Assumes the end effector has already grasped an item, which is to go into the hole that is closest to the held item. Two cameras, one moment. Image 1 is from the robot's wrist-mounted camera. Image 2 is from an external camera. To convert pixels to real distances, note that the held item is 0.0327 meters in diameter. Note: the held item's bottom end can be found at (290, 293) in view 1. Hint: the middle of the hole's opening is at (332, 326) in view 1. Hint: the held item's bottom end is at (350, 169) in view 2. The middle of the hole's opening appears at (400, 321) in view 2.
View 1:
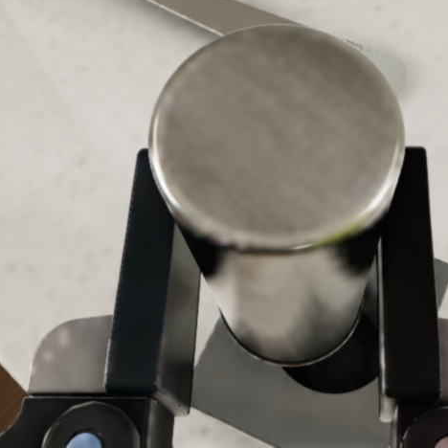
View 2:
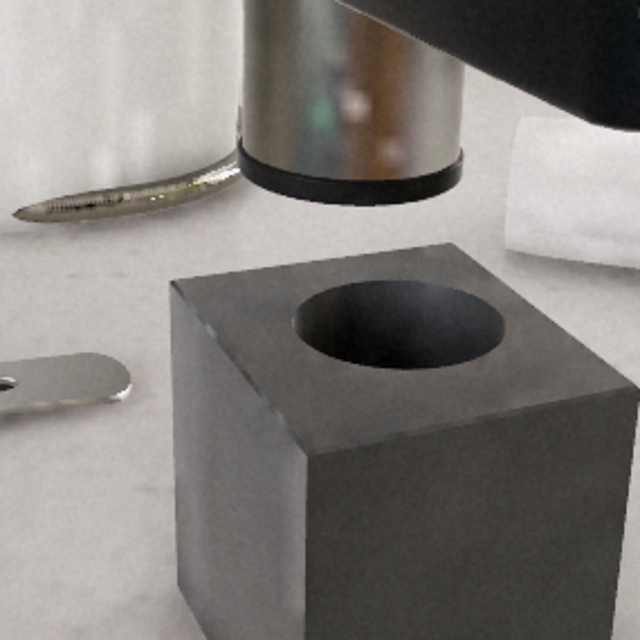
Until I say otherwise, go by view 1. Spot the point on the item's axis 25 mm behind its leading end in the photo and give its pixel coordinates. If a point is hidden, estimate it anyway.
(287, 261)
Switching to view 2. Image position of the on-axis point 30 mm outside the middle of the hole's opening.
(407, 139)
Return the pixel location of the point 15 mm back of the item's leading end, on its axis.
(354, 68)
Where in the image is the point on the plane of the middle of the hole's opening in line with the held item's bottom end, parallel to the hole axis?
(346, 337)
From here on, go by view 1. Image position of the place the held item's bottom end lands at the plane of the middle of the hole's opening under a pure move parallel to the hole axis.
(294, 319)
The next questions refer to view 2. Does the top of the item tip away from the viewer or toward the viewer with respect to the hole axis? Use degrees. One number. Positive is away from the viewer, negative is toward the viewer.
0
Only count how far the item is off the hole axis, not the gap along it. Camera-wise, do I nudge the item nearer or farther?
farther
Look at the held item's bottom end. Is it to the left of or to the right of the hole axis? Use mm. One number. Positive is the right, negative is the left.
-8.2
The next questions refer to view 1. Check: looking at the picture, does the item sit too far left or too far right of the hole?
Too far left
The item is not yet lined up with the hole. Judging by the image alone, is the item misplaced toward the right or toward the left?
Toward the left
